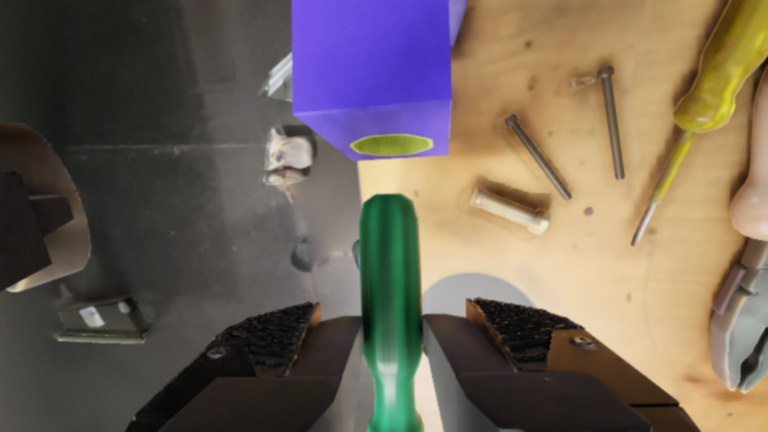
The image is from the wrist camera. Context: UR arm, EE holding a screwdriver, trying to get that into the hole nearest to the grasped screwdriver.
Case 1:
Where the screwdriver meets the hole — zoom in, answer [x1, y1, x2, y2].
[230, 72, 590, 432]
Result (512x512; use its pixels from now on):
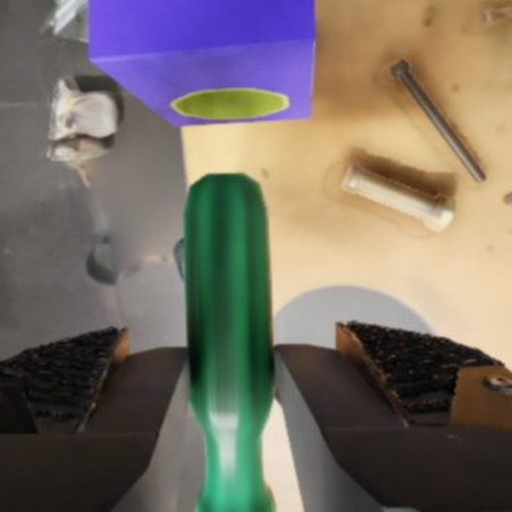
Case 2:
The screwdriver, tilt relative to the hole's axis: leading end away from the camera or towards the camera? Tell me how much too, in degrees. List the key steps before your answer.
Leading end at (225, 173)
50 mm back along its center line: (230, 353)
If it were straight, that would be at (229, 362)
The difference has a component of 6.7 px away from the camera
At about 1.01 px/mm, that's 6.7 / 1.01 = 6.6 mm
Its rear end leans asin(6.6 / 50) = 8° that way, so its leading end points towards the camera
So: towards, 8°
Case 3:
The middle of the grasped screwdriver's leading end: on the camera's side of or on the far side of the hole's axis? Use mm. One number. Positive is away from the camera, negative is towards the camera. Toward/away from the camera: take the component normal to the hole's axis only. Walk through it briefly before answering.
Leading end at (225, 173), hole at (230, 105)
Gap along the axis ≈ 16.3 mm
Pushed straight in, it lands at (223, 113)
Its miss has a component of 7.0 px away from the camera
Scale that way ≈ 0.96 px/mm
Offset = 7.0 / 0.96 = 7.3 mm
So: 7.3
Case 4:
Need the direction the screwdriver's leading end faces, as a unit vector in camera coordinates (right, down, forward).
[-0.03, -1.00, -0.08]
